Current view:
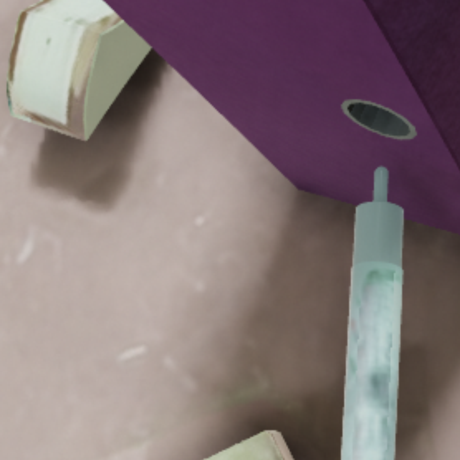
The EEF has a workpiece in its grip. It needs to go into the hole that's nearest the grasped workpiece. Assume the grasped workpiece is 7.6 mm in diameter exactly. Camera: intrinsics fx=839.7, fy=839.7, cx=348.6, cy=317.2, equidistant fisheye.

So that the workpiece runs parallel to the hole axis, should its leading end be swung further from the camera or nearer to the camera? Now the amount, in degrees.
8° nearer

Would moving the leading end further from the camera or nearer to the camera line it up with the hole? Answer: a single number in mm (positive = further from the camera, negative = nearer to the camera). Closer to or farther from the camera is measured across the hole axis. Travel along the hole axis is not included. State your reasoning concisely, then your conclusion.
Leading end at [381, 167], hole at [378, 120]
Gap along the axis ≈ 4.1 mm
Pushed straight in, it lands at [391, 143]
Its miss has a component of 17.3 px further from the camera
Scale that way ≈ 2.2 px/mm
Offset = 17.3 / 2.2 = 7.9 mm
Answer: -7.9

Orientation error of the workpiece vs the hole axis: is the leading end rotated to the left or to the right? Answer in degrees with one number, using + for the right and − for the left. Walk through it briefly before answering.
Leading end at [381, 167]
30 mm back along its center line: [372, 358]
If it were straight, that would be at [307, 347]
The difference has a component of 63.4 px to the right
At about 6.84 px/mm, that's 63.4 / 6.84 = 9.3 mm
Its tail end leans asin(9.3 / 30) = 18° that way, so its leading end points to the left
Answer: -18
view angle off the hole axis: 70°
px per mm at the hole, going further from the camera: 2.3
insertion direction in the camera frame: [0.37, -0.92, 0.12]
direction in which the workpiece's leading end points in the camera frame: [0.05, -0.97, 0.23]
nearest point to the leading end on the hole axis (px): [368, 144]
